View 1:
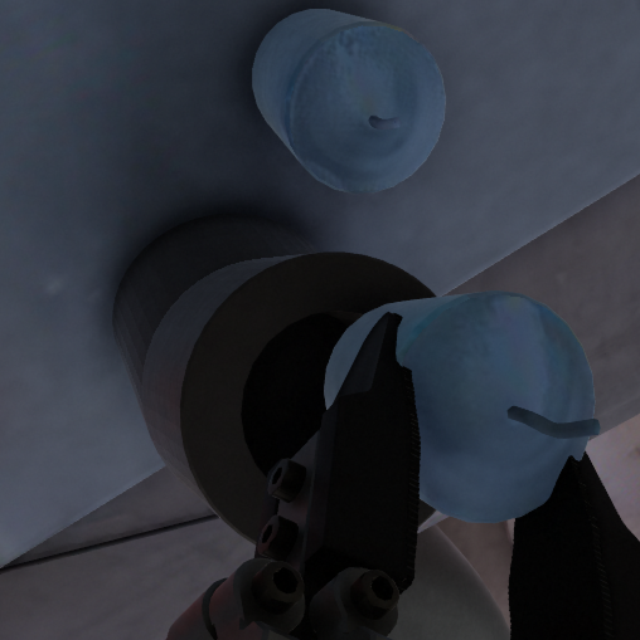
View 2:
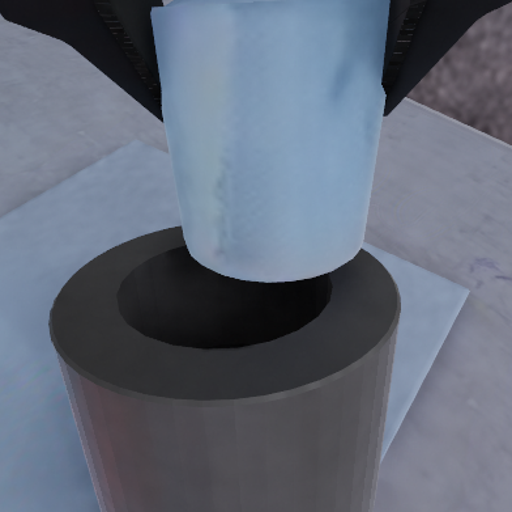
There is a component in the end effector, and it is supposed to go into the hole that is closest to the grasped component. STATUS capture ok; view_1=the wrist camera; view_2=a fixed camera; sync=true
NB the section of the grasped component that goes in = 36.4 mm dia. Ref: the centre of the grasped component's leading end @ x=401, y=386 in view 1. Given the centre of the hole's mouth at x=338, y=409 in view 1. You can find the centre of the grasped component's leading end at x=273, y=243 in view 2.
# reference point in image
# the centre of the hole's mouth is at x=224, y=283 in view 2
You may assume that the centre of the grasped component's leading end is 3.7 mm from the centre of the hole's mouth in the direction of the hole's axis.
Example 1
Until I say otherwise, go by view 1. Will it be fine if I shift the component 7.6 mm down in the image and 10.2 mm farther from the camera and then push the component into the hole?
Not yet. That move goes the wrong way. Shift the component 7.6 mm down in the image and 10.2 mm closer to the camera. Then slide it straight in.
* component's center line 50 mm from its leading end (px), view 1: x=525, y=415
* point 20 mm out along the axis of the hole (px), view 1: x=374, y=421
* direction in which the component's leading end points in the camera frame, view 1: [-0.39, -0.09, 0.92]
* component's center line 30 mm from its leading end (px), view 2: x=271, y=74
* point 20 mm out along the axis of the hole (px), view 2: x=216, y=176
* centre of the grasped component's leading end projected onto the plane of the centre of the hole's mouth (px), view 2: x=273, y=260
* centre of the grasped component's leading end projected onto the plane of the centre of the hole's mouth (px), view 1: x=395, y=384
